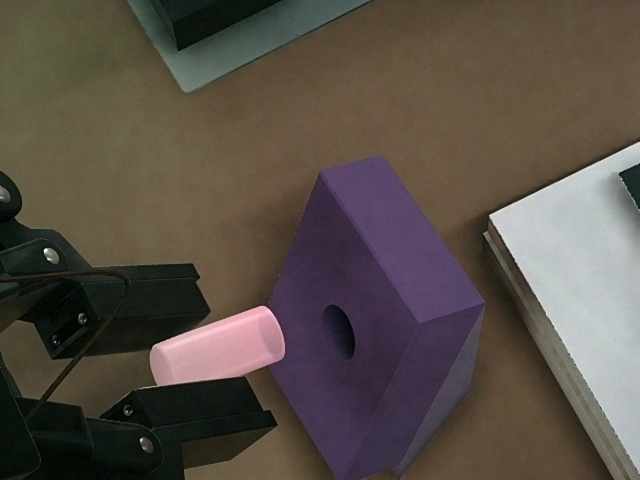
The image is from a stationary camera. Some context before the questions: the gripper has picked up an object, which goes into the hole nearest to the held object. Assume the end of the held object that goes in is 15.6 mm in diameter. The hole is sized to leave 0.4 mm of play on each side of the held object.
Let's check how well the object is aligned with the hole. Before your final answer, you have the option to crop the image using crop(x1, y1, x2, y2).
crop(0, 100, 370, 470)
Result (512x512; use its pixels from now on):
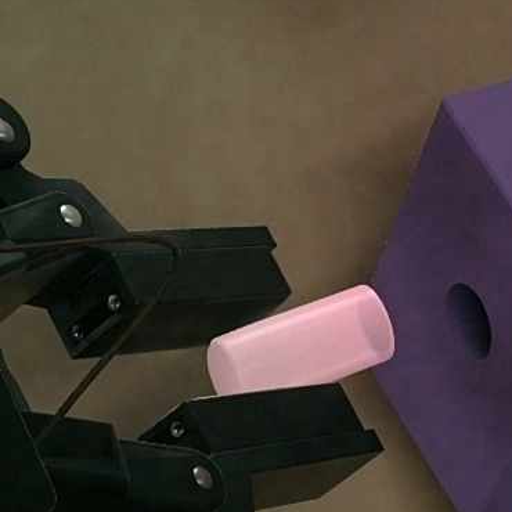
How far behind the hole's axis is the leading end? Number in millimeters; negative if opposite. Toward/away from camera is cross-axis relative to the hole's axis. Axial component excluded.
-8.2
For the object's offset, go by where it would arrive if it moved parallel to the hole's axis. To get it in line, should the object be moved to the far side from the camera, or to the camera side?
To the far side from the camera, 8.2 mm.
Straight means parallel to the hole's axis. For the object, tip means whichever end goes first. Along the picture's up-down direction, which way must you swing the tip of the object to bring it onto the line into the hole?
Downward
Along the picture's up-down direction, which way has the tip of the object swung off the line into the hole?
Upward
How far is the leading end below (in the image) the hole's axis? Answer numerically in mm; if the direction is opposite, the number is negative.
-5.4
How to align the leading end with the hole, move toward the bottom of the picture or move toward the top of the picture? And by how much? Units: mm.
Down, 5.4 mm
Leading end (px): [374, 322]
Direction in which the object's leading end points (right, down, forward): [0.85, -0.30, 0.43]
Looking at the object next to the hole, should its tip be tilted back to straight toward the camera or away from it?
Its tip should be tilted back away from the camera.
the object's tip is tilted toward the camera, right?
yes
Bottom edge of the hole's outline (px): [480, 361]
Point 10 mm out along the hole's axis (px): [426, 335]
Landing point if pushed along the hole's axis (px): [480, 290]
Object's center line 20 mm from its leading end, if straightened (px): [284, 349]
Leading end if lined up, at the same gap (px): [363, 354]
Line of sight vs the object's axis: 67°
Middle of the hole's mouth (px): [468, 322]
